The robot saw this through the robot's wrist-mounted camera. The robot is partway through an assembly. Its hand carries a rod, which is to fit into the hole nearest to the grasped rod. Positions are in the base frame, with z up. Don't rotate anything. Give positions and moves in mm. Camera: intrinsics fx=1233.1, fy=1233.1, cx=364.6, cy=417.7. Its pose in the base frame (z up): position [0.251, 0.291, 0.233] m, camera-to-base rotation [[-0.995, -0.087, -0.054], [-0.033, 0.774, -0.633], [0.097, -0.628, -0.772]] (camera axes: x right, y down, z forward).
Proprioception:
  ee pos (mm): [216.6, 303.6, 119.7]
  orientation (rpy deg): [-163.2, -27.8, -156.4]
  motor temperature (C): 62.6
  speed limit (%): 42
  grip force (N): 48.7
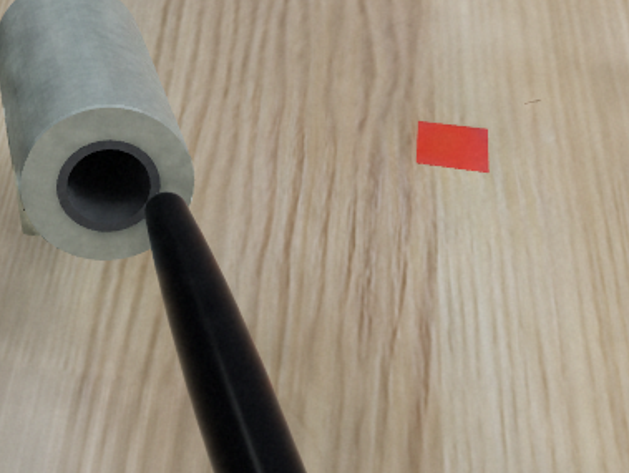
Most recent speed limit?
42%
